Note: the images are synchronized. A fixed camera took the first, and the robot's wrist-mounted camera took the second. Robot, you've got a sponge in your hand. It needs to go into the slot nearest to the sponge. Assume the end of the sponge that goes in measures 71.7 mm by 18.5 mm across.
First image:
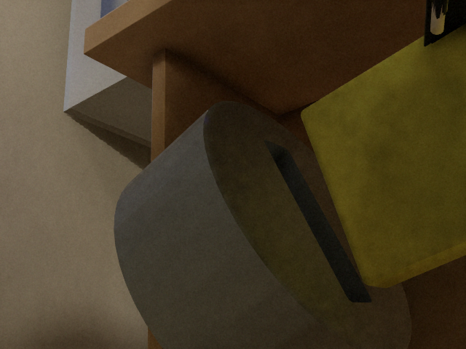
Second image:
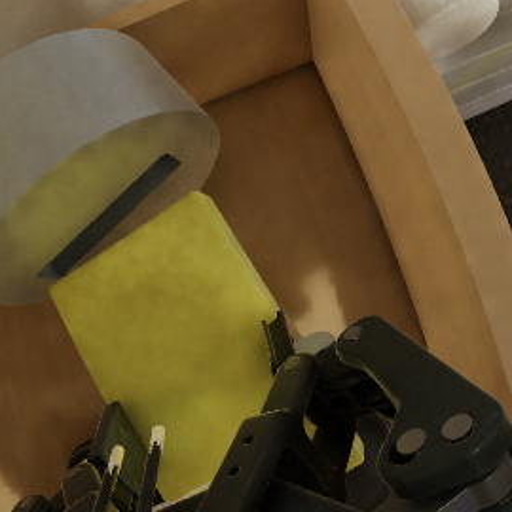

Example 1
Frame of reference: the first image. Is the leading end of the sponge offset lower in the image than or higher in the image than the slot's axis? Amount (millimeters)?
0.6 mm higher

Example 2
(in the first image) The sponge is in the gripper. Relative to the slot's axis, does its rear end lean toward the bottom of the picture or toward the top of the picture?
down

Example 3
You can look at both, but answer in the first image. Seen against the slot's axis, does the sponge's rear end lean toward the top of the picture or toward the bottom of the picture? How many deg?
9° down

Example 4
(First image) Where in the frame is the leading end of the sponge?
(338, 197)

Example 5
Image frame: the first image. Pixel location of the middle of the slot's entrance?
(315, 216)

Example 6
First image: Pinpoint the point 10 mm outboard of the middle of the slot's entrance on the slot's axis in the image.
(335, 201)

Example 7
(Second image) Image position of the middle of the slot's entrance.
(107, 221)

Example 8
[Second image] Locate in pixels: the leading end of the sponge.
(125, 242)

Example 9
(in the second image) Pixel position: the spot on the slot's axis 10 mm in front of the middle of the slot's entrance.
(121, 240)

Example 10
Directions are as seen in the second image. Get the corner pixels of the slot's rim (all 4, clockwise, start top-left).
(33, 277), (164, 151), (182, 162), (60, 278)

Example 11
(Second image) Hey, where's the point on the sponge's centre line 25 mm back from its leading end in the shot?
(157, 299)

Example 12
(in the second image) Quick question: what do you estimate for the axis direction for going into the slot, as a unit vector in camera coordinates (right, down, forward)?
[-0.60, -0.69, 0.41]

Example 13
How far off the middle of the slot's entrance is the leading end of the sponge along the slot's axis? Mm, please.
11.5 mm

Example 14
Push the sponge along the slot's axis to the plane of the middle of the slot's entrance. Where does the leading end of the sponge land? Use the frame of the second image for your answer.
(109, 219)

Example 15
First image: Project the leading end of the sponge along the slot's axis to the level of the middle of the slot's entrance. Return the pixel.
(314, 215)

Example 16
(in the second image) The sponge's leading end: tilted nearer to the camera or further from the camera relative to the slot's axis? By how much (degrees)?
5° nearer

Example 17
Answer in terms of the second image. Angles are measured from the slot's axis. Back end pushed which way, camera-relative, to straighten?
Toward the camera.
